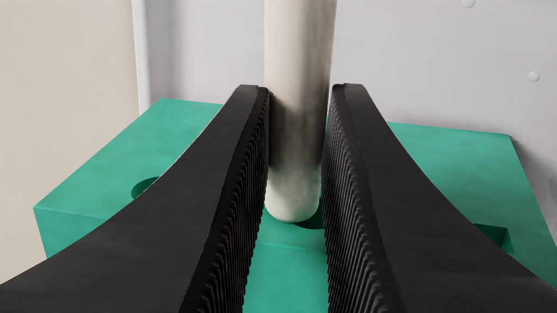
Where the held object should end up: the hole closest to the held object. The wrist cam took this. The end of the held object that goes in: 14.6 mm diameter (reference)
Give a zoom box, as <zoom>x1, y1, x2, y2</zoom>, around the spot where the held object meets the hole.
<zoom>150, 30, 400, 280</zoom>
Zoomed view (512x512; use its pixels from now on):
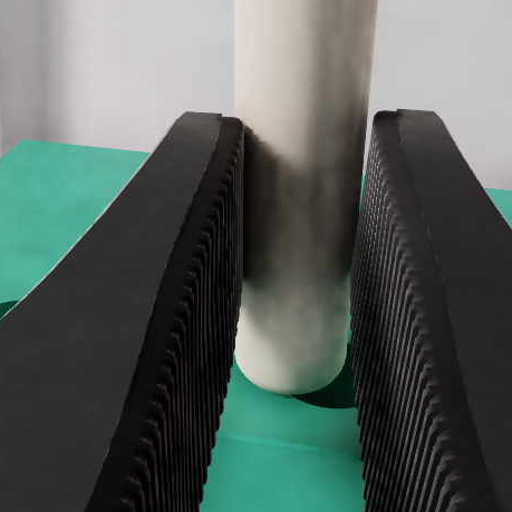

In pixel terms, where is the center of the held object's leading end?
(289, 364)

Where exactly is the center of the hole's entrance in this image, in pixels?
(333, 373)

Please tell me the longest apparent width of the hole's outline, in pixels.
115

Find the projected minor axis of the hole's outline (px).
67

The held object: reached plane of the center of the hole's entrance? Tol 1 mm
Yes

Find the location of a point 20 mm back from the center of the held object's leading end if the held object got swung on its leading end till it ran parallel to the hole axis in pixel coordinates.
(294, 230)

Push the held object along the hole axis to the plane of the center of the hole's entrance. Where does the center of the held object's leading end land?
(289, 369)

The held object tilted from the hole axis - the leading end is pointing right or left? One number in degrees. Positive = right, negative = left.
-0.7

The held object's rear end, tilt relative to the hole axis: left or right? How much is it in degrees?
0.7° right

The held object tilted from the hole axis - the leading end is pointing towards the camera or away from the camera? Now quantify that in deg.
7.7° away

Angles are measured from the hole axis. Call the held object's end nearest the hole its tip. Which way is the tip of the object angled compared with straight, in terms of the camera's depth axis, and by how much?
Away from the camera, 7.7°

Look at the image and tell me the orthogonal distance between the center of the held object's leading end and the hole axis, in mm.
5.9

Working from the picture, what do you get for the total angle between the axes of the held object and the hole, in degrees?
7.8
